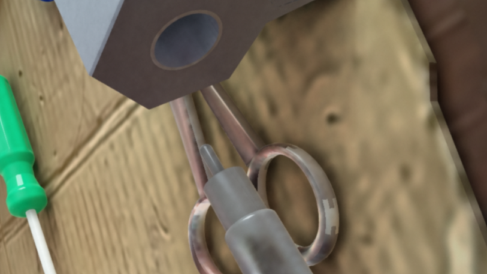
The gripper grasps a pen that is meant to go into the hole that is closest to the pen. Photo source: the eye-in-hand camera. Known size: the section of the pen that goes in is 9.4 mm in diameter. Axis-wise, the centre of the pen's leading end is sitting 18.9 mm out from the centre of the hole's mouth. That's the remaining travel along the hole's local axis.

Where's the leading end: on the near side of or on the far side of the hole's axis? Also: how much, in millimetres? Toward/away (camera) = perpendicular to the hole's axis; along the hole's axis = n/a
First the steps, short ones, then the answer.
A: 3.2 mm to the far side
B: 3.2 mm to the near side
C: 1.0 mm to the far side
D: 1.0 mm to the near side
Leading end at (203, 145), hole at (187, 41)
Gap along the axis ≈ 18.9 mm
Pushed straight in, it lands at (161, 69)
Its miss has a component of 10.5 px to the far side
Scale that way ≈ 3.3 px/mm
Offset = 10.5 / 3.3 = 3.2 mm
Final answer: A
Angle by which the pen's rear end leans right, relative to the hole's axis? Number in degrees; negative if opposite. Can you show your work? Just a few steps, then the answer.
Leading end at (203, 145)
20 mm back along its center line: (258, 242)
If it were straight, that would be at (257, 243)
The difference has a component of 1.7 px right
At about 6.29 px/mm, that's 1.7 / 6.29 = 0.3 mm
Its rear end leans asin(0.3 / 20) = 1° that way, so its leading end points left
Final answer: 1
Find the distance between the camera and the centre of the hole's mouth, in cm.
10.0 cm
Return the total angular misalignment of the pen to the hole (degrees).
1 deg
